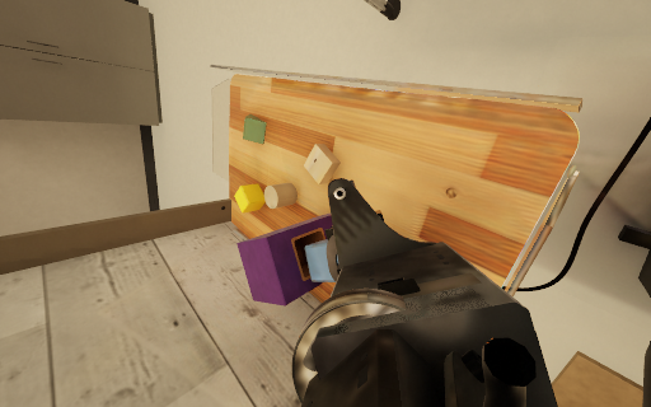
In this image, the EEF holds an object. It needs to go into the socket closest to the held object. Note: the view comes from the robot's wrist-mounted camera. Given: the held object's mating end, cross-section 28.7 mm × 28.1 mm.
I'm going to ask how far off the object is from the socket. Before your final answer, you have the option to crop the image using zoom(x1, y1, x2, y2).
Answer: zoom(250, 200, 380, 330)
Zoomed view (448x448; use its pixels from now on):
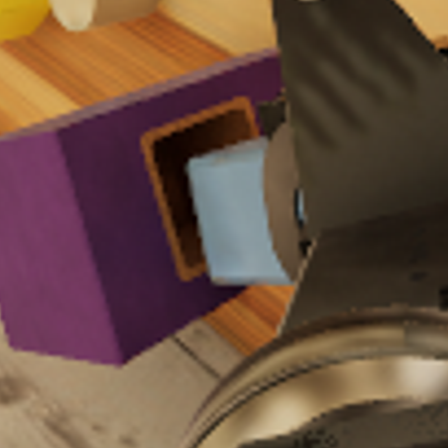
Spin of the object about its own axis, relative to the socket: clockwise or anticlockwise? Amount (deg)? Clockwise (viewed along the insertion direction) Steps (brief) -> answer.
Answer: Across its leading end, its midline runs from (224, 147) to (249, 266)
Matched to the socket, that would run from (220, 148) to (253, 263)
So it's rolled about 6° clockwise
Answer: Clockwise, 6°
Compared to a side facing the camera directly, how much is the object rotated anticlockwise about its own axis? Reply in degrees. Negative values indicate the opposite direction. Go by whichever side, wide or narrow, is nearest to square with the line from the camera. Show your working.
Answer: Across its leading end, its midline runs from (224, 147) to (249, 266)
Square to the camera, that would run from (233, 146) to (240, 268)
So it's rolled about 12° anticlockwise
Answer: 12
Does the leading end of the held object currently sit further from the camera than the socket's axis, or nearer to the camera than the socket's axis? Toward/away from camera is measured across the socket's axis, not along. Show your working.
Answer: Leading end at (236, 206), socket at (216, 183)
Gap along the axis ≈ 1.1 mm
Pushed straight in, it lands at (233, 206)
Its miss has a component of 15.8 px further from the camera
Scale that way ≈ 3.26 px/mm
Offset = 15.8 / 3.26 = 4.8 mm
Answer: Further
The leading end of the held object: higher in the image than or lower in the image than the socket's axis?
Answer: Lower
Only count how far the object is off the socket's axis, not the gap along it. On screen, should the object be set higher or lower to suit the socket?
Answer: higher
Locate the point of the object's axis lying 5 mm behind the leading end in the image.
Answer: (252, 205)
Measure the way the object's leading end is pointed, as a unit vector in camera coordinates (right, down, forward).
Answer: [-0.72, 0.20, 0.66]
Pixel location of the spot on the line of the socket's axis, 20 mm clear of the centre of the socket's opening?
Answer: (276, 178)
